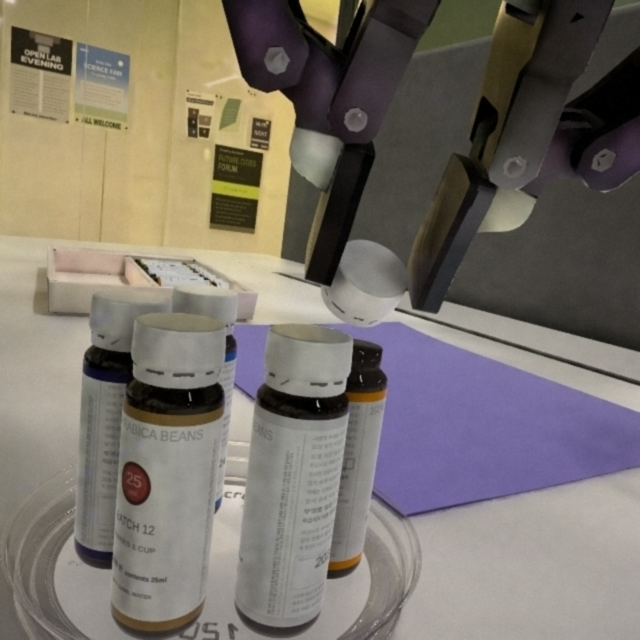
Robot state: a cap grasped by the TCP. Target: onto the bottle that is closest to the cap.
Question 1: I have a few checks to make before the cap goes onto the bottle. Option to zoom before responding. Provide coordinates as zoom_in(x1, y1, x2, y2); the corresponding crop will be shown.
zoom_in(270, 220, 430, 380)
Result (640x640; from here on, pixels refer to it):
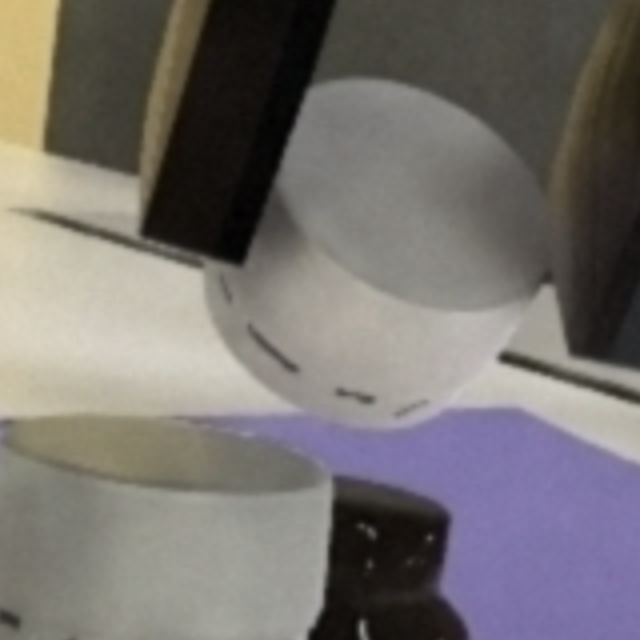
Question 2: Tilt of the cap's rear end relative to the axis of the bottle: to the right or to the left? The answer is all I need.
right
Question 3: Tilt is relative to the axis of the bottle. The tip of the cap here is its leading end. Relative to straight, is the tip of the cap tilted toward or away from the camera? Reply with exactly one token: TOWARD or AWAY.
AWAY
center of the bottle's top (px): [328, 499]
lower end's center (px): [338, 314]
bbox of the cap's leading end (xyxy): [201, 204, 470, 431]
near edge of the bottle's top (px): [325, 527]
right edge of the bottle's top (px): [452, 516]
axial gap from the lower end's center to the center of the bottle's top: 14 mm
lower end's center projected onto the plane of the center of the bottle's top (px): [311, 508]
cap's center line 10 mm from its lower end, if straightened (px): [356, 175]
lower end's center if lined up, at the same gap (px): [354, 309]
